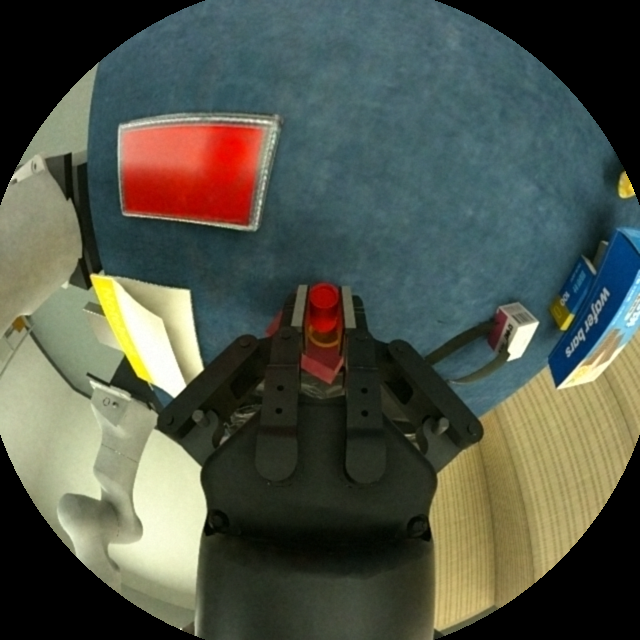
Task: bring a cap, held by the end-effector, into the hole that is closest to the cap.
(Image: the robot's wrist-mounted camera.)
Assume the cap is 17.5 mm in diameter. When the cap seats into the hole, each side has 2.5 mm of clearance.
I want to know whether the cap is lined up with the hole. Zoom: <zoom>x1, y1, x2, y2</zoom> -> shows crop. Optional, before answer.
<zoom>280, 270, 380, 370</zoom>
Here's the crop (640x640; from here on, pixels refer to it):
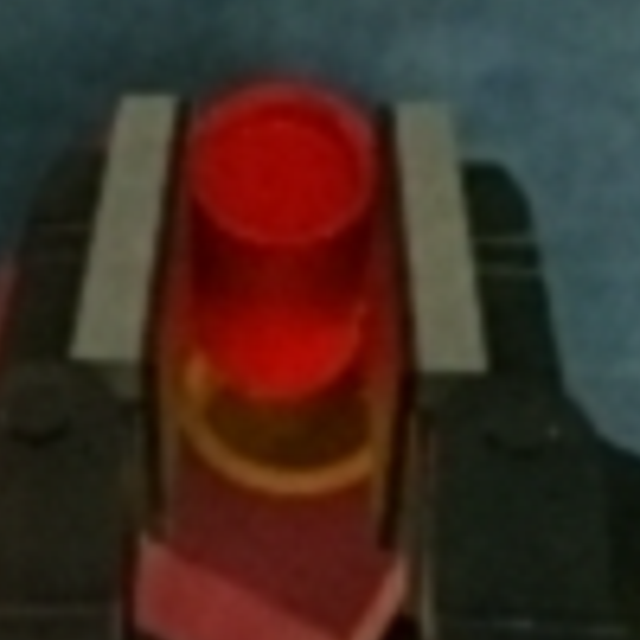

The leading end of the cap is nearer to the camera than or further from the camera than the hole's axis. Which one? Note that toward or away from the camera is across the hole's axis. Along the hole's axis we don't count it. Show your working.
Leading end at [275, 325], hole at [294, 377]
Gap along the axis ≈ 6.6 mm
Pushed straight in, it lands at [274, 353]
Its miss has a component of 22.6 px further from the camera
Scale that way ≈ 8.14 px/mm
Offset = 22.6 / 8.14 = 2.8 mm
Final answer: further

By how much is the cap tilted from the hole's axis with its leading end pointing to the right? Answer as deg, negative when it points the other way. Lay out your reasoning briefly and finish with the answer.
Leading end at [275, 325]
30 mm back along its center line: [281, 168]
If it were straight, that would be at [285, 170]
The difference has a component of 3.6 px to the left
At about 11.19 px/mm, that's 3.6 / 11.19 = 0.3 mm
Its back end leans asin(0.3 / 30) = 1° that way, so its leading end points to the right
Final answer: 1
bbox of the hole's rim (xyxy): [193, 288, 396, 472]
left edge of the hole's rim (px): [192, 369]
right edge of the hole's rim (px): [397, 385]
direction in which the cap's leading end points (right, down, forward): [-0.01, 0.47, 0.88]
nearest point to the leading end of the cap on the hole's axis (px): [297, 350]
